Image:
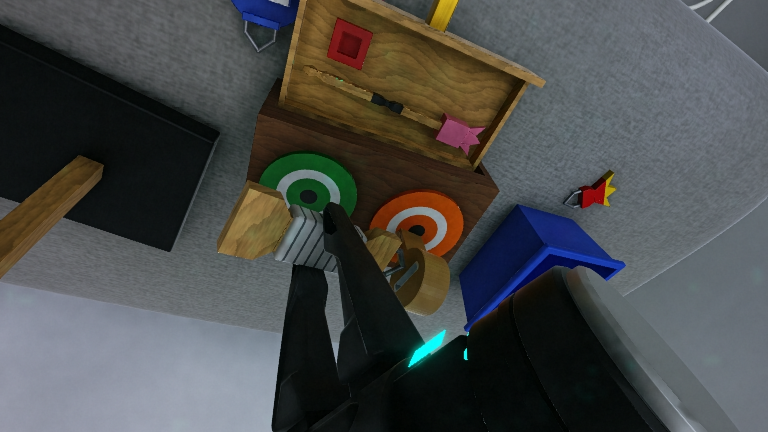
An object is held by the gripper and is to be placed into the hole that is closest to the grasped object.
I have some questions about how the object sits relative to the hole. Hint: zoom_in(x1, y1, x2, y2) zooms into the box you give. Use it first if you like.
zoom_in(260, 140, 450, 330)
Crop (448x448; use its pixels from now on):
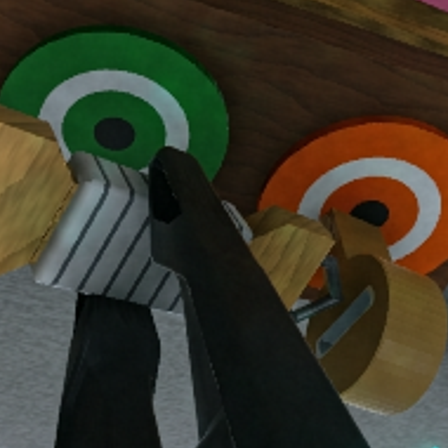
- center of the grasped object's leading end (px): (341, 298)
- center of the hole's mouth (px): (343, 322)
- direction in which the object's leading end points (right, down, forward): [0.74, 0.30, 0.60]
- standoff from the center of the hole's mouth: 2.3 mm
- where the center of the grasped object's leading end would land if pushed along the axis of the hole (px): (349, 301)
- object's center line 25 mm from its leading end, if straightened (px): (250, 264)
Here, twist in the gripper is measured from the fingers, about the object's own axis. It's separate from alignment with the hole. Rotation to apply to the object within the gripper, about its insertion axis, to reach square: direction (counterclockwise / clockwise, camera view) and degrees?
clockwise, 16°
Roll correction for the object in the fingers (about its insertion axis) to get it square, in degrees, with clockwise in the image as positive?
16°
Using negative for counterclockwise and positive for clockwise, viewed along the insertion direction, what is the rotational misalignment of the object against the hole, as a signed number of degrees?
-16°
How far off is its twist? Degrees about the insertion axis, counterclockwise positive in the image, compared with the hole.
+16
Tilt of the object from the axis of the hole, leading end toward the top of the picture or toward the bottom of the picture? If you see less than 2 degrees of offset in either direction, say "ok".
up
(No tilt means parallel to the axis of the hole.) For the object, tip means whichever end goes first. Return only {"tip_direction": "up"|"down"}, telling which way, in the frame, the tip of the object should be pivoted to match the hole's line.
{"tip_direction": "down"}
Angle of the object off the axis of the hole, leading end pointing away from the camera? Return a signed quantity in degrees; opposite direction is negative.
13
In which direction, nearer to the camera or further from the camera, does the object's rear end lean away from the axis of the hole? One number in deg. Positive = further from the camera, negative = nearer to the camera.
-13
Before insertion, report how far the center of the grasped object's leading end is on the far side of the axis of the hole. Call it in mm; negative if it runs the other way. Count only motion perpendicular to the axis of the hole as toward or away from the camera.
0.8
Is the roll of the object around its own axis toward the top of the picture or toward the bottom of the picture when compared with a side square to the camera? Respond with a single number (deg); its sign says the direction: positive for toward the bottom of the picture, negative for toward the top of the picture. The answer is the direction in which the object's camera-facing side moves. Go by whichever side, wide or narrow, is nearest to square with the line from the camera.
26
